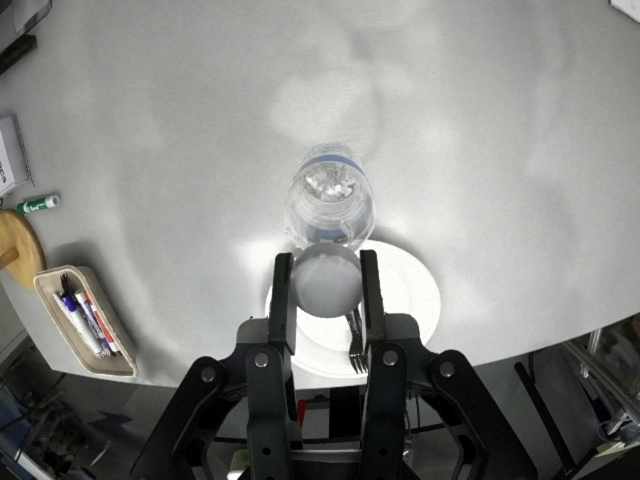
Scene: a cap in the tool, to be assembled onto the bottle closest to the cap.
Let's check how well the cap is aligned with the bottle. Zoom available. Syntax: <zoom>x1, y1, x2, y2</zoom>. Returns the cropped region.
<zoom>260, 190, 420, 350</zoom>
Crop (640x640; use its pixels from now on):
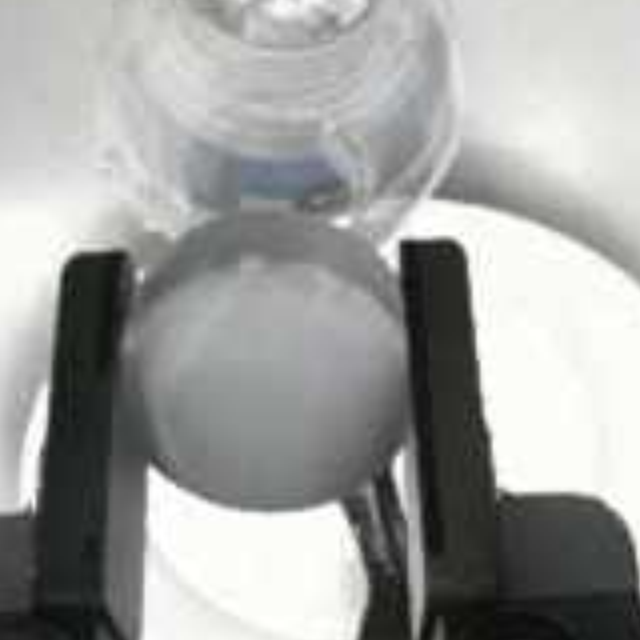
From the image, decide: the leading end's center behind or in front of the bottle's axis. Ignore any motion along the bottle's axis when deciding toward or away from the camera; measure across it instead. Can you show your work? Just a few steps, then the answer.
Leading end at [270, 334], bottle at [275, 217]
Gap along the axis ≈ 32.2 mm
Pushed straight on, it lands at [275, 206]
Its miss has a component of 11.2 px toward the viewer
Scale that way ≈ 7.2 px/mm
Offset = 11.2 / 7.2 = 1.6 mm
Answer: In front
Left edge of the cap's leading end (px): [128, 328]
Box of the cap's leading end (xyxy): [128, 203, 414, 450]
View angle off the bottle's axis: 25 deg
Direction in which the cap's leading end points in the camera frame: [0.05, -0.42, 0.91]
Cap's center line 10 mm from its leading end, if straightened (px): [268, 386]
